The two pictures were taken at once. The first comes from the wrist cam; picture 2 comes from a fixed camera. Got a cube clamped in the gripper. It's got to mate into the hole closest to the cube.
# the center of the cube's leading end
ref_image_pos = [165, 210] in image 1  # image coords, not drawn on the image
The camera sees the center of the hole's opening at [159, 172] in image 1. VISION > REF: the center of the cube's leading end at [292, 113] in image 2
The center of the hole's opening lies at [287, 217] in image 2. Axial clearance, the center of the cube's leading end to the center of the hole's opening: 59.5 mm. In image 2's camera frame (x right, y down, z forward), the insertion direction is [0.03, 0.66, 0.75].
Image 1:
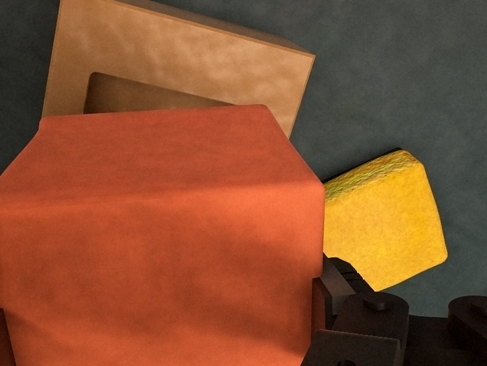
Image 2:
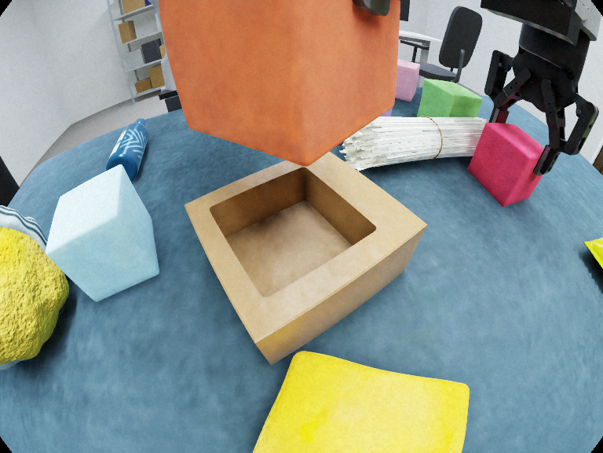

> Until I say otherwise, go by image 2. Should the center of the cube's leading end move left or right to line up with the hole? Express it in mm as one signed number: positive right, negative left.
-6.0

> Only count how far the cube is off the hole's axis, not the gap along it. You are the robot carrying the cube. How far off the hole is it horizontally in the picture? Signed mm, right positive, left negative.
+6.0 mm

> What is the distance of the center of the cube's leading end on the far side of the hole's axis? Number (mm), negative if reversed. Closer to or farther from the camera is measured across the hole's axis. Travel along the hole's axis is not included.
7.4

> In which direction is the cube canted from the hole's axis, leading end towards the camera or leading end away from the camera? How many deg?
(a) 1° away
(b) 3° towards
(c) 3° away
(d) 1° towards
b

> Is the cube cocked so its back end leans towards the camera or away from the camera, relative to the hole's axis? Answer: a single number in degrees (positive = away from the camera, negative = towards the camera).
3

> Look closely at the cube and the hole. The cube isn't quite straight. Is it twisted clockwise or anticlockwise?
anticlockwise

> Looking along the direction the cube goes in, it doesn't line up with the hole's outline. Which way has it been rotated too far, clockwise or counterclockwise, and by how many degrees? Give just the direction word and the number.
counterclockwise 17

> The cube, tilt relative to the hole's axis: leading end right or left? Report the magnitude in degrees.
2° right

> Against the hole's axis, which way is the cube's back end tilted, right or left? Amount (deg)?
2° left
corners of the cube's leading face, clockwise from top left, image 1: [41, 115], [266, 102], [268, 289], [73, 308]
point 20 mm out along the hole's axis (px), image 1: [162, 190]
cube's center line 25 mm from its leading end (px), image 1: [165, 246]
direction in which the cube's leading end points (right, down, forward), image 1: [-0.13, -0.37, 0.92]
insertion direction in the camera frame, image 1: [-0.19, -0.38, 0.91]
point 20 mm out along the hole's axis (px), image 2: [285, 190]
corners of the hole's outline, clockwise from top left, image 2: [208, 208], [303, 165], [378, 228], [263, 300]
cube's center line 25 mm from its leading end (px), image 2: [288, 59]
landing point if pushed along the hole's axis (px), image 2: [297, 207]
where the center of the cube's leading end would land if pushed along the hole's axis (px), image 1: [156, 151]
